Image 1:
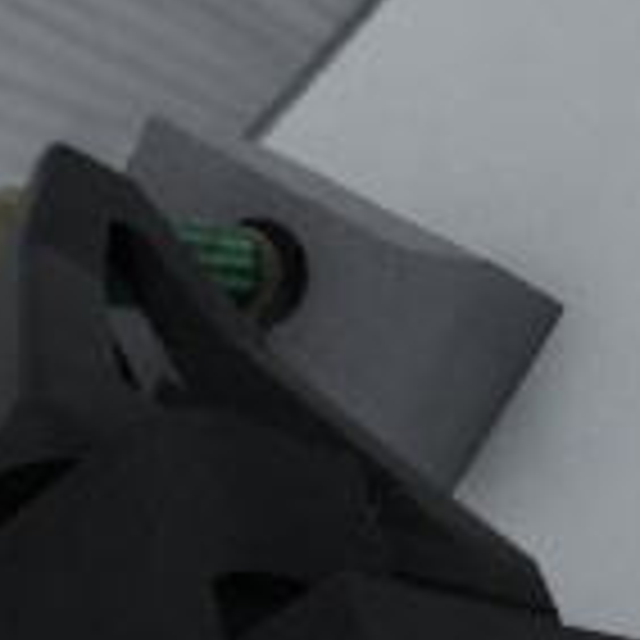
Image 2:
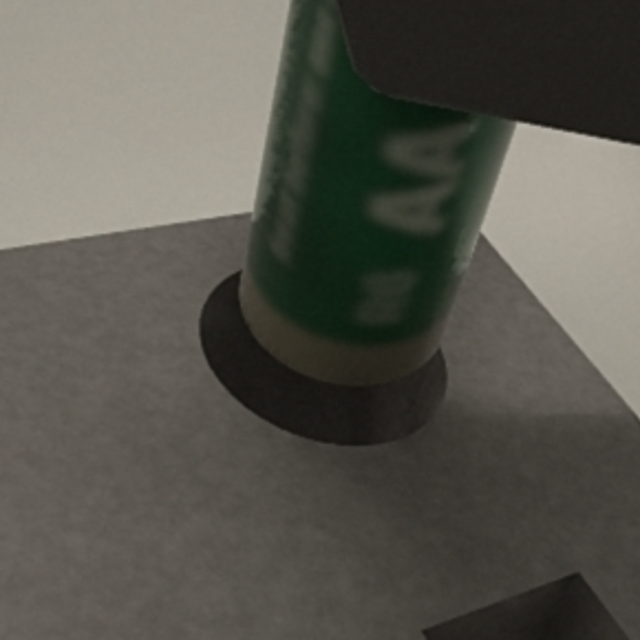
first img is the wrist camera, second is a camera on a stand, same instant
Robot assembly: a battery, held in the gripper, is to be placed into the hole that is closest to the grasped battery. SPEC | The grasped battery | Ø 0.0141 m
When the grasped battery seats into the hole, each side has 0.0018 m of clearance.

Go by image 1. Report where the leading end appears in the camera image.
(244, 274)
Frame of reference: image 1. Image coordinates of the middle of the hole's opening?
(254, 274)
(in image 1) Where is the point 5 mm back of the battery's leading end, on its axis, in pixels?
(224, 271)
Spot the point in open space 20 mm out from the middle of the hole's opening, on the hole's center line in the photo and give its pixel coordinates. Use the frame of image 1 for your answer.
(191, 267)
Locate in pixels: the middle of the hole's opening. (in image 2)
(325, 347)
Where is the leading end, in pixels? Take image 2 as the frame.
(342, 308)
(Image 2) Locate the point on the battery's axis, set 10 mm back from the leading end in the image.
(368, 206)
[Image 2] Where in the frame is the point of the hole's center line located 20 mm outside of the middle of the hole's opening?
(415, 115)
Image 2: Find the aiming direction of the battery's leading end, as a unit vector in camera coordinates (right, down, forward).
[-0.18, 0.69, 0.70]
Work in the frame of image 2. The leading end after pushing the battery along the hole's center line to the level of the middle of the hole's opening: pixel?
(327, 347)
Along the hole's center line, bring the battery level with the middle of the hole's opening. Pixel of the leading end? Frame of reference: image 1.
(255, 275)
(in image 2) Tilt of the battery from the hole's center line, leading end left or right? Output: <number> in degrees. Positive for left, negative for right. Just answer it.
-4
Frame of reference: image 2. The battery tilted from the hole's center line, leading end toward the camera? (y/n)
No
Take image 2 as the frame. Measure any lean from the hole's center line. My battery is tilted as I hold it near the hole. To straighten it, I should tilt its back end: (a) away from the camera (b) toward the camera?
a
